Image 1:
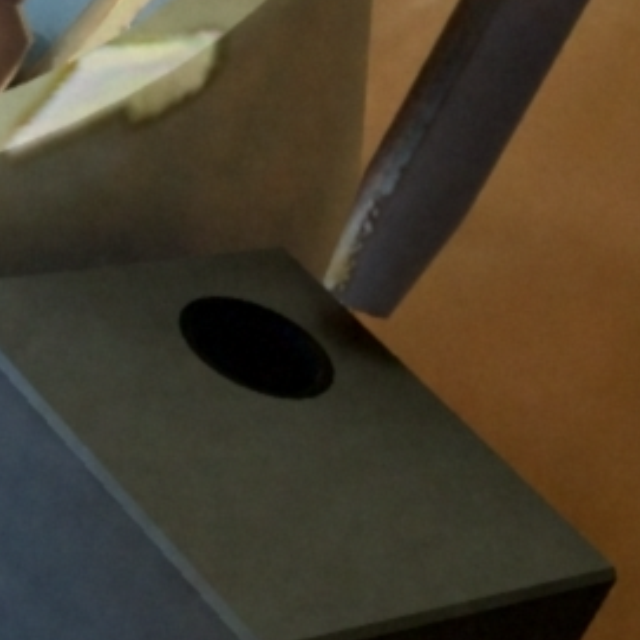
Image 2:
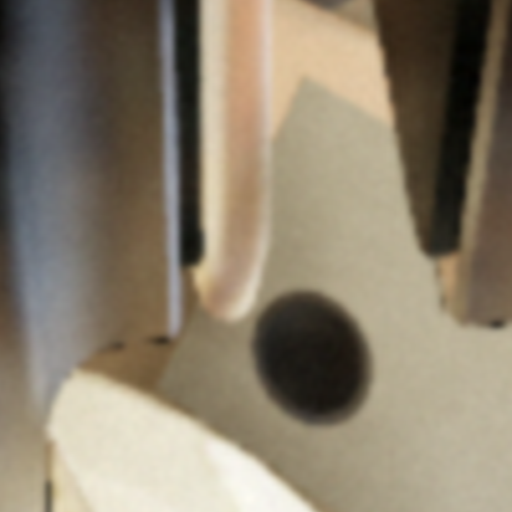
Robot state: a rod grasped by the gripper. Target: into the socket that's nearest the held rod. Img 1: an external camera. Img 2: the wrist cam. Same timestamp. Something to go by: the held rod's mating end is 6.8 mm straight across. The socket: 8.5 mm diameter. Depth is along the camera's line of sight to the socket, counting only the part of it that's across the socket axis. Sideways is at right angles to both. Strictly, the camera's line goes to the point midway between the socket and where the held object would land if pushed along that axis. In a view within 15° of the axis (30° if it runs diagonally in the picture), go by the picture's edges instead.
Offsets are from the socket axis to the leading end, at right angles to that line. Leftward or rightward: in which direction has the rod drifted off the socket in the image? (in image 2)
Leftward
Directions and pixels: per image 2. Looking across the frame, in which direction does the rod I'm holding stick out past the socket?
To the left.
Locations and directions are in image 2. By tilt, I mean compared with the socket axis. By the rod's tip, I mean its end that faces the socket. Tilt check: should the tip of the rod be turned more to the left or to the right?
left
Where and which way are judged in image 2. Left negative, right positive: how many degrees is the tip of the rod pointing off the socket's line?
11°
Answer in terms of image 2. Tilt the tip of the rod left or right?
Left
